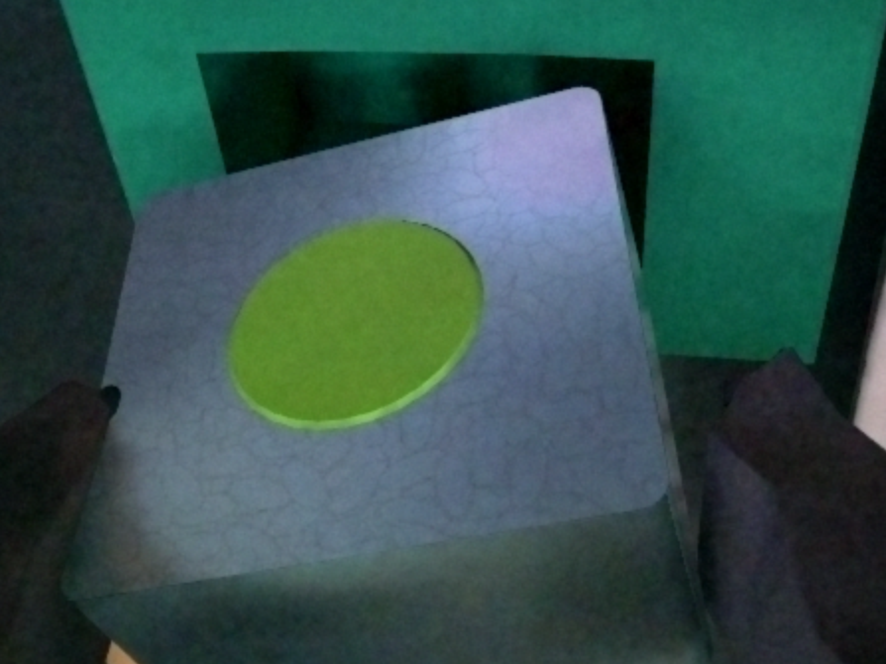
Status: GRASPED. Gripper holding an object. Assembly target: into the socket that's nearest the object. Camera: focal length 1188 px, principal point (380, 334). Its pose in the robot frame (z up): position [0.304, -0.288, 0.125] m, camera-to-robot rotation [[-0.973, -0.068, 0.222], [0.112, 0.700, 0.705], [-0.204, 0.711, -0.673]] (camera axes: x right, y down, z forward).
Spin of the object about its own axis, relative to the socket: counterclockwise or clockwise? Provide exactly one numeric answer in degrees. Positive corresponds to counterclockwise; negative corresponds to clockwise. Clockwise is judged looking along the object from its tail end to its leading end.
+11

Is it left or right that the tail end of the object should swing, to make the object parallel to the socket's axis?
Left

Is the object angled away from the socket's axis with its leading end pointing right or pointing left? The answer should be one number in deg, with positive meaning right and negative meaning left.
-11

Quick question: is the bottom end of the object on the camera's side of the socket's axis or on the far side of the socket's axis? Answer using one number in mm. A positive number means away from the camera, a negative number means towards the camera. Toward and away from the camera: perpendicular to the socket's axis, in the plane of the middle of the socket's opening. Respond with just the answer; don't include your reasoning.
+0.2

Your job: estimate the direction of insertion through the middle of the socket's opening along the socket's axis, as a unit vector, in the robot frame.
[0.00, 0.00, -1.00]

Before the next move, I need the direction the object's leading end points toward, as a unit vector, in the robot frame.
[0.19, -0.06, -0.98]

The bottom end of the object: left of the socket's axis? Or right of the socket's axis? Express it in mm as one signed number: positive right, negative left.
-0.5

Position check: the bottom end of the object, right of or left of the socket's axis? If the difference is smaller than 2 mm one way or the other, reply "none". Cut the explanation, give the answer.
none

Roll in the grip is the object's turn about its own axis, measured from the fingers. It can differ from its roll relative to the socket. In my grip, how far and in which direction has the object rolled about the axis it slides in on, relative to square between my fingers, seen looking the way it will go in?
16° counterclockwise

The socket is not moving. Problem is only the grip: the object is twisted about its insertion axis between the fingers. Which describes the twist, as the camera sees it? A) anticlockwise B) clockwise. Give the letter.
A

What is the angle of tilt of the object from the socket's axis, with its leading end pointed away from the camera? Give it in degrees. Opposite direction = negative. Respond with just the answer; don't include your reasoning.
0

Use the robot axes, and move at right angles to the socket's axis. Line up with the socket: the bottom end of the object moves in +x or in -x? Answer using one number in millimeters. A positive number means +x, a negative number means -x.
-0.6
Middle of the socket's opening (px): (426, 165)
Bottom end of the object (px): (399, 235)
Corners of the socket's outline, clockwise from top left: (194, 49), (654, 56), (642, 273), (246, 251)
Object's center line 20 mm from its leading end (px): (399, 425)
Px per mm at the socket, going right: 11.1
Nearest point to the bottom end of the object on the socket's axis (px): (406, 236)
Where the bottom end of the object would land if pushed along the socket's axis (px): (420, 165)
